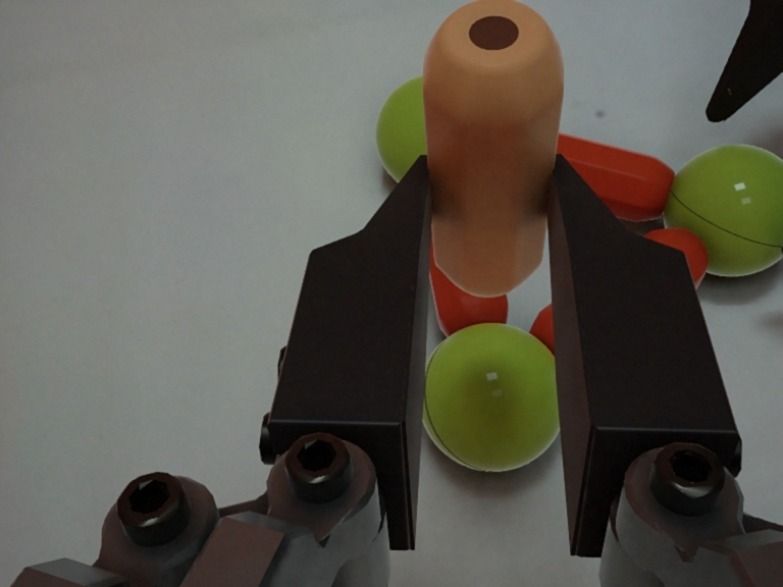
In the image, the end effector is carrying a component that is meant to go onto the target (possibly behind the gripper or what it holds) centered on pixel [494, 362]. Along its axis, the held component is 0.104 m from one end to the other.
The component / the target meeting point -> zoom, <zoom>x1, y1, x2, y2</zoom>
<zoom>340, 200, 600, 460</zoom>
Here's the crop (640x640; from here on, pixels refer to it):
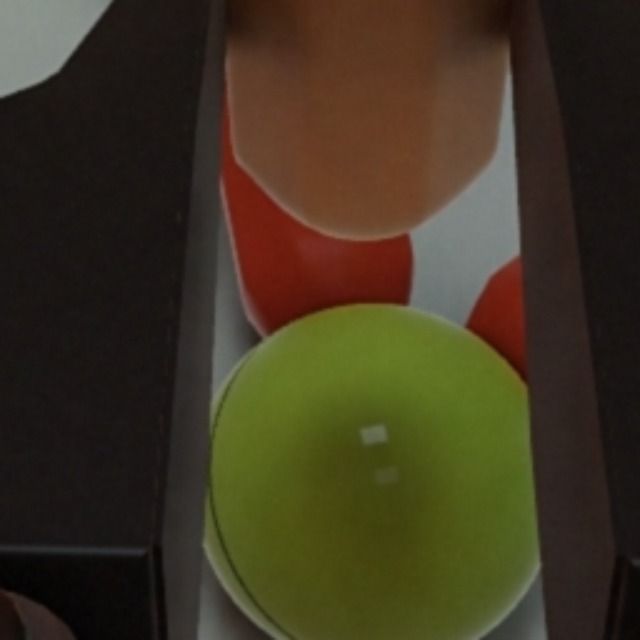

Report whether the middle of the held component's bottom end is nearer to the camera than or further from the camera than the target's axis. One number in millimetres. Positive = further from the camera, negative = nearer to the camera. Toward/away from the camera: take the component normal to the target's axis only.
-3.7

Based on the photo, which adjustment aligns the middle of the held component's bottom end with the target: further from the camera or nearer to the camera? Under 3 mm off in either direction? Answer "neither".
Further

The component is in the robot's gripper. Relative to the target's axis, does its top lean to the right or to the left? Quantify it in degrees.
Left, 0.8 degrees

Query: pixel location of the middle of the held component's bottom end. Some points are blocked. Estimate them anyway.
(357, 347)

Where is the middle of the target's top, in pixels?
(379, 401)

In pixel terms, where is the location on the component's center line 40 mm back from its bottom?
(364, 48)

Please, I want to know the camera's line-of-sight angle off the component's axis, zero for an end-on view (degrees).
28.7 degrees

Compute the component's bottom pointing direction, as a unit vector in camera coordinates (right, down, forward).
[0.08, 0.53, 0.84]

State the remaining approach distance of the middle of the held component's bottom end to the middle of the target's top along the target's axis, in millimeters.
16.3 mm

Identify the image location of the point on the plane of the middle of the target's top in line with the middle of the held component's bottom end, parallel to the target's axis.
(352, 437)

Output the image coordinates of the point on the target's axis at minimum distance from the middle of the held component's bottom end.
(386, 310)
